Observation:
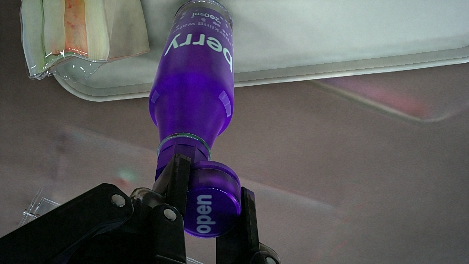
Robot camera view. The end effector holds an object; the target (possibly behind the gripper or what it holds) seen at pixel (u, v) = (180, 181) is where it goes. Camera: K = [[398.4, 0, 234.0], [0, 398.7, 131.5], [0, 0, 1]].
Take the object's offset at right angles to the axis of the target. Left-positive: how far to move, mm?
12 mm

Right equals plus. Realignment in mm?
-12 mm

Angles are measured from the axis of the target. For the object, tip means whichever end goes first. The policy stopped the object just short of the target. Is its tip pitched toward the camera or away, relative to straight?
Its tip is pitched away from the camera.

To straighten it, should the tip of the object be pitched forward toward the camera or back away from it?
The tip should be pitched forward toward the camera.

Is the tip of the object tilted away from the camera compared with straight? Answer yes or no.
yes
